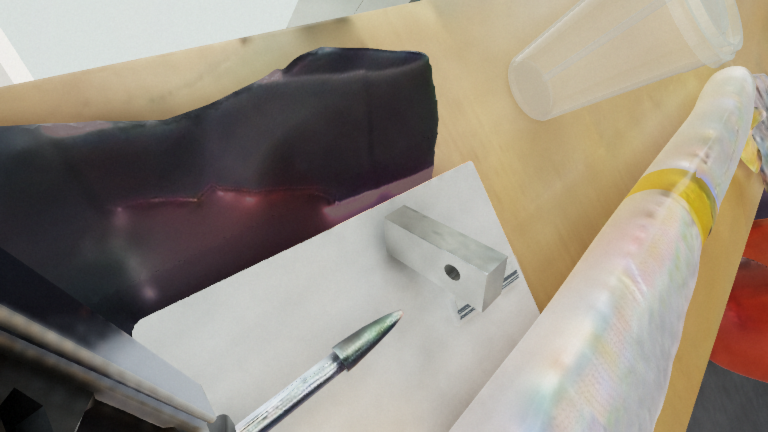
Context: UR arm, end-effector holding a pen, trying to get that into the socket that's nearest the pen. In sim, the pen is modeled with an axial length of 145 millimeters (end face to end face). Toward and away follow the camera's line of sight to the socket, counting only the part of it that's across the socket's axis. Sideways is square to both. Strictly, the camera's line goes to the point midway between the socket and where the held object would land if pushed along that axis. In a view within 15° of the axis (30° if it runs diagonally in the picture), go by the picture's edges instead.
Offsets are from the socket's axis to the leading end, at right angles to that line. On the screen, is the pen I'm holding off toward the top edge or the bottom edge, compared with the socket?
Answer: top
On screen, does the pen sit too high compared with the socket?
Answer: Yes
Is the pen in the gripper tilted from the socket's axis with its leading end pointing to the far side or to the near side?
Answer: Near side
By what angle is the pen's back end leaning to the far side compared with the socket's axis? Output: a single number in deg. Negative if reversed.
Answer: 7.7
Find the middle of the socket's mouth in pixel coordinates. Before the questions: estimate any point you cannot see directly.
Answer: (452, 272)
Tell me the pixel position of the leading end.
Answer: (402, 311)
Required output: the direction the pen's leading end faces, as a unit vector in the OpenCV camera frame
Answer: [0.77, -0.48, 0.42]
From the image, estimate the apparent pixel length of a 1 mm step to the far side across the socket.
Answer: 1.4
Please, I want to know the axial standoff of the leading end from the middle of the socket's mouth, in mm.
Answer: 29.9
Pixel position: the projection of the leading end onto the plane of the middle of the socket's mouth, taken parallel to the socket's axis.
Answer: (450, 271)
